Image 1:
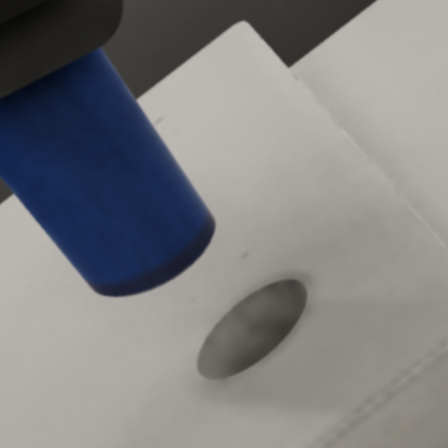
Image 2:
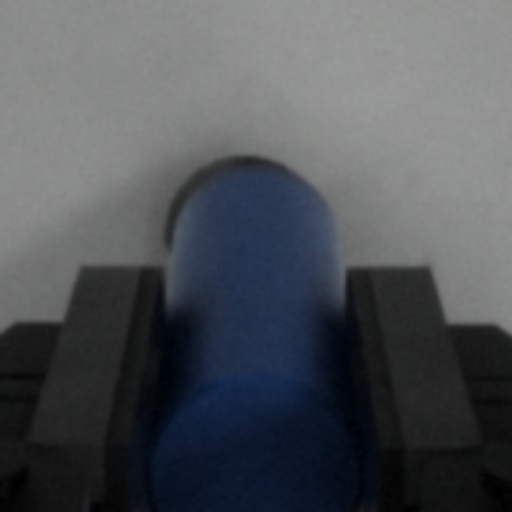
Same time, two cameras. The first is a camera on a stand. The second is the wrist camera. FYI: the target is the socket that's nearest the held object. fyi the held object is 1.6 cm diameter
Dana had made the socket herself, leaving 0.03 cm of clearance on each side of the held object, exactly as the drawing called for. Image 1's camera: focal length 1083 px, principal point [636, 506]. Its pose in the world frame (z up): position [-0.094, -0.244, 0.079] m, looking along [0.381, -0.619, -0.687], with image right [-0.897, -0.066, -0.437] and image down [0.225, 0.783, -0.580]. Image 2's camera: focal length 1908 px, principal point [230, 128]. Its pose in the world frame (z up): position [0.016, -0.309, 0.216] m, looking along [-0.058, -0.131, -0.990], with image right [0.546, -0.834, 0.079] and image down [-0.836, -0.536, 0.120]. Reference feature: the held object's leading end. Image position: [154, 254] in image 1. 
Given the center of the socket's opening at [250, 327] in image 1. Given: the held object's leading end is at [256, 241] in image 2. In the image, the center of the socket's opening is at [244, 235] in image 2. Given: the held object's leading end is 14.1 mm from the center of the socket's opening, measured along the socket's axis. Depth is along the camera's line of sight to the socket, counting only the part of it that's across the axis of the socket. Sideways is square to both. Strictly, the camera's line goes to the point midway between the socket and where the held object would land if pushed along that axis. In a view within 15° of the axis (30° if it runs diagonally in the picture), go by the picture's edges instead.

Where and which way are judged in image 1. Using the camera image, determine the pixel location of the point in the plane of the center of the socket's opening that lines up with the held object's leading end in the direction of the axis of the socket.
[238, 337]

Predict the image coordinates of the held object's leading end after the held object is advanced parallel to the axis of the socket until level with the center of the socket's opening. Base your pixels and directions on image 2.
[243, 217]

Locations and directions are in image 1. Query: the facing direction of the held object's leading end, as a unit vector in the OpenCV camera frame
[0.26, 0.62, 0.74]

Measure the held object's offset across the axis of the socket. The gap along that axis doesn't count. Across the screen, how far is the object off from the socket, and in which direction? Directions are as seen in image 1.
1.9 mm to the left

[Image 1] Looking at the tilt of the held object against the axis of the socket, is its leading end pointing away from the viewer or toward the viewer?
Away

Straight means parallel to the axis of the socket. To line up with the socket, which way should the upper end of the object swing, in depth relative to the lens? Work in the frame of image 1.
Away from the lens

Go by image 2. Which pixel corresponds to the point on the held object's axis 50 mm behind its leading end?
[255, 477]

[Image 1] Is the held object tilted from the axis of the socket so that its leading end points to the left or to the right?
Left

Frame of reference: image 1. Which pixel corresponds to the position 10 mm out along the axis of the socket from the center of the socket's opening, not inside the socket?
[193, 269]

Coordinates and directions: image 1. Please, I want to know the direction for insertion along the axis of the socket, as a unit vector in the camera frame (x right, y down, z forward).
[0.44, 0.58, 0.69]

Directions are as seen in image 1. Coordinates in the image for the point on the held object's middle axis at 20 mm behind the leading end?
[40, 99]

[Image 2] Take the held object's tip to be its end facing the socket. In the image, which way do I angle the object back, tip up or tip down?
Tip down
